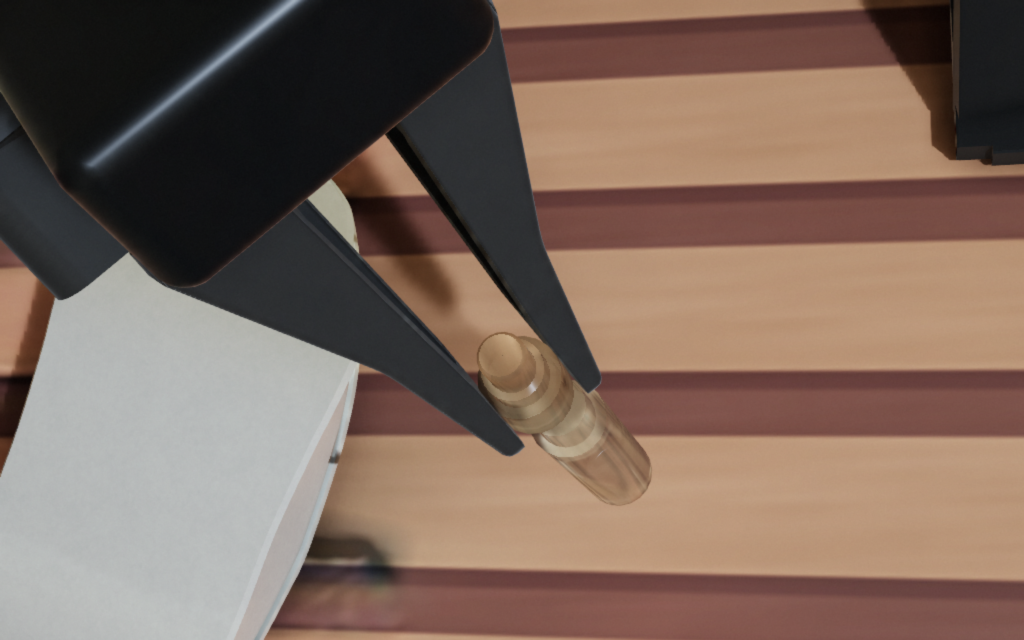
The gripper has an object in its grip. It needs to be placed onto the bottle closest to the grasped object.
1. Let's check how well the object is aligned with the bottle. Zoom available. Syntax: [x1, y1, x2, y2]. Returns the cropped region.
[480, 300, 650, 470]
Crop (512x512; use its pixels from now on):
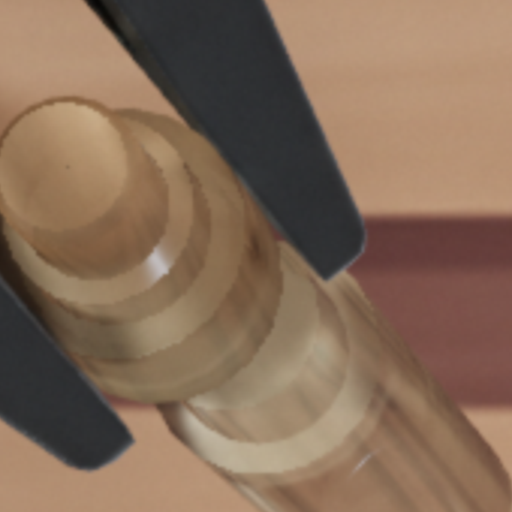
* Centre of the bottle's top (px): (227, 319)
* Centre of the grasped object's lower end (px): (160, 282)
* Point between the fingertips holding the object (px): (205, 330)
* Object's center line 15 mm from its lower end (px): (112, 224)
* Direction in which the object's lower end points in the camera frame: [0.19, 0.24, 0.95]
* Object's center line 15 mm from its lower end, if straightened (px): (105, 223)
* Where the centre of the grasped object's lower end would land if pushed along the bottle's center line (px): (167, 289)
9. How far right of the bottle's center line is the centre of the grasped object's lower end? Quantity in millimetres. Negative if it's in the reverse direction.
-3.4
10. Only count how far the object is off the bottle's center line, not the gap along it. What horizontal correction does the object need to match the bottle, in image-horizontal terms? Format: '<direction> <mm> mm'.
right 3.4 mm
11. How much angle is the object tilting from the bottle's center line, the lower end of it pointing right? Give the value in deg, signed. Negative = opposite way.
-1.4
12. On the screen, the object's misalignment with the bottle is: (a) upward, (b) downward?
(a) upward
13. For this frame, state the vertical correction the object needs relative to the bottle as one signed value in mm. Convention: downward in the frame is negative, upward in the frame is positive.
-1.9 mm
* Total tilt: 1.5°
